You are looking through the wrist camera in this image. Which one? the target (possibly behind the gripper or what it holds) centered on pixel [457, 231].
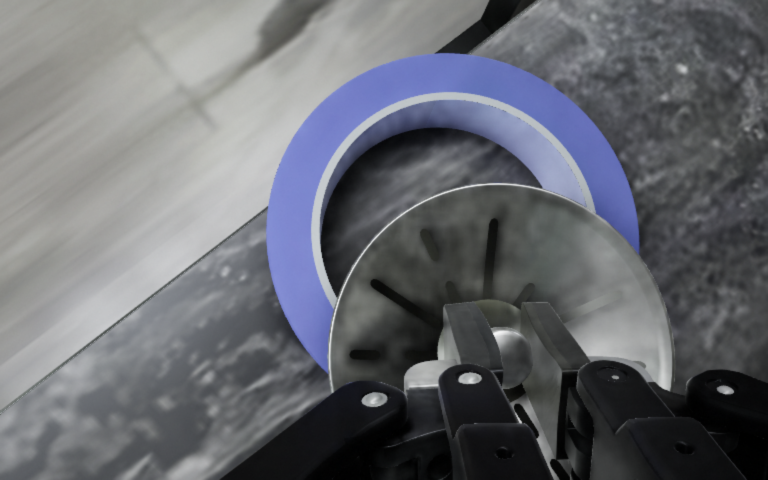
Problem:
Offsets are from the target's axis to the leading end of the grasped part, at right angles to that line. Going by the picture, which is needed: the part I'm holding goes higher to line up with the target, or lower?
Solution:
higher
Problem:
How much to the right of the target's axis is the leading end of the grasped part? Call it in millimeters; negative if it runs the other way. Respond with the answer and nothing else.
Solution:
7.3
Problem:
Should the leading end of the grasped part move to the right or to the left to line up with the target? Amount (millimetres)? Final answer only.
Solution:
left, 7.3 mm
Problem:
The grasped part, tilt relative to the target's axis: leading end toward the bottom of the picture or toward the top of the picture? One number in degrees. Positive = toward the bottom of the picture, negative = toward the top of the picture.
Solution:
-1
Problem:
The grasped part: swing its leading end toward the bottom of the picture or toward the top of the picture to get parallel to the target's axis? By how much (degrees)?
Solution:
down, 1°
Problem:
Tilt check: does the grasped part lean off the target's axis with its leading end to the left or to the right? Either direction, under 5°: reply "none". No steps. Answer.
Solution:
none
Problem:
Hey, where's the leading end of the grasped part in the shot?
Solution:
[489, 351]
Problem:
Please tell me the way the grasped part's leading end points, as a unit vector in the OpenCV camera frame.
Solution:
[-0.05, 0.13, 0.99]
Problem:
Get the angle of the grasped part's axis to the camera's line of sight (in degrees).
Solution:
12°
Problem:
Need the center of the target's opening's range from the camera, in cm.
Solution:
18.5 cm
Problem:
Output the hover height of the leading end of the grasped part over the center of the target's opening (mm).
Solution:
3.1 mm
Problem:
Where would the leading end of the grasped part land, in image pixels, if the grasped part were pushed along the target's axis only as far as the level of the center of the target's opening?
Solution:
[486, 351]
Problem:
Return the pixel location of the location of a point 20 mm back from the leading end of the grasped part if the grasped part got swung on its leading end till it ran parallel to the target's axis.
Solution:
[510, 352]
